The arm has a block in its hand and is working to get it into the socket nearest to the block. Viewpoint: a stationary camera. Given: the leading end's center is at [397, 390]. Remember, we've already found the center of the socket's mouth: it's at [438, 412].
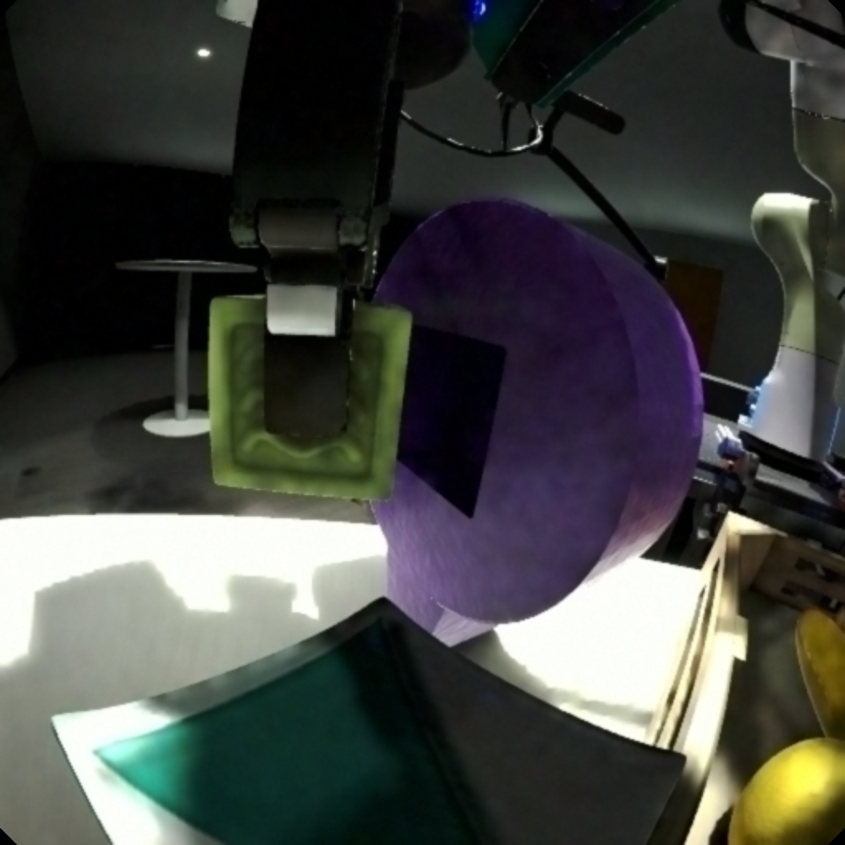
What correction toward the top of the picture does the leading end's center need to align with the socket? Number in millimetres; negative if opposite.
-7.6
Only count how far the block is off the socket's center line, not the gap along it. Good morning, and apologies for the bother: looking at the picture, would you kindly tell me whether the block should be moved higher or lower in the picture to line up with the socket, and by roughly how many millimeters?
Lower, by 7.6 mm
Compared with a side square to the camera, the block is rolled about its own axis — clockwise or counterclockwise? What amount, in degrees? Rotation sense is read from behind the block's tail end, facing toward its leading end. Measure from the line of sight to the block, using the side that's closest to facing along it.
13.1° clockwise
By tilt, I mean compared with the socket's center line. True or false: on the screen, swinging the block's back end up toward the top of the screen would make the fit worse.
True
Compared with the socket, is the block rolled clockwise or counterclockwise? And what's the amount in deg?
0.1° clockwise
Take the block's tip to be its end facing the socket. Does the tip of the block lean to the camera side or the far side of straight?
It leans to the camera side, by 24.8°.
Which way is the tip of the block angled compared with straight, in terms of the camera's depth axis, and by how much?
Toward the camera, 24.8°
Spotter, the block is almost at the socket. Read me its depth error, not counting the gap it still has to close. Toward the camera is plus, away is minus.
-2.2 mm
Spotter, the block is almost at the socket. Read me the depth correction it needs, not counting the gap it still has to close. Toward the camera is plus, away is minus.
+2.2 mm
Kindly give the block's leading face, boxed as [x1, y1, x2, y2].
[387, 305, 414, 503]
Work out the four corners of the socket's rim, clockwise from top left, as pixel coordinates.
[410, 323], [507, 347], [472, 520], [392, 455]
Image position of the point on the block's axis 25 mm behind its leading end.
[321, 383]
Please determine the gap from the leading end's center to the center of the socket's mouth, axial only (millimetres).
14.8
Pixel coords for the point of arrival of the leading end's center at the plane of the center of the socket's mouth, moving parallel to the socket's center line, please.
[434, 390]
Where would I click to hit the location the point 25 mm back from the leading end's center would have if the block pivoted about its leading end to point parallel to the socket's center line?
[324, 390]
